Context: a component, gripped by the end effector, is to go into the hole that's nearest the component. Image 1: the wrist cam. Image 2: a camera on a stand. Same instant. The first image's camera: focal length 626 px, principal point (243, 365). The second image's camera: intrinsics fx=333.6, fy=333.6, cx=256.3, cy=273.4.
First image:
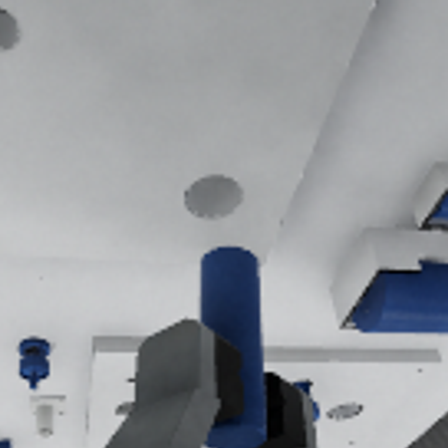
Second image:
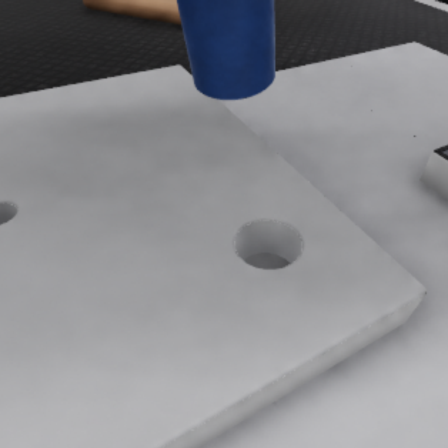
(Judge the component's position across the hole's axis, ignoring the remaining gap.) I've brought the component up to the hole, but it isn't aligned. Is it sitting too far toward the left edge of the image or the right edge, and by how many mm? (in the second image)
The left edge, 8 mm
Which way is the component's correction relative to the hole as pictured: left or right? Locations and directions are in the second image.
Right
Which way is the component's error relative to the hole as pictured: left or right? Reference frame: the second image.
Left
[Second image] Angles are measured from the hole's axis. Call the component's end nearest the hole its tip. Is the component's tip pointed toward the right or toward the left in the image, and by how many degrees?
Toward the right, 5.0°
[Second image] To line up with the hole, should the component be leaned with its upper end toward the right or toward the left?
Its upper end should be leaned toward the right.
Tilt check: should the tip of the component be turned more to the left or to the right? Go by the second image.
left
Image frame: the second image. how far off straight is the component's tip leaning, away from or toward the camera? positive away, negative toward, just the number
+4.8°
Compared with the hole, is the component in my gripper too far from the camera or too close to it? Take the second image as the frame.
It's too far from the camera.
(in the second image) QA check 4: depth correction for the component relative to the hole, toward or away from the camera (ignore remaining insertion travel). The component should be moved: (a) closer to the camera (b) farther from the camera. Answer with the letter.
a
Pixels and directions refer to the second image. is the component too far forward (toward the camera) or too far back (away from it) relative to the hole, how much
too far back, 8 mm
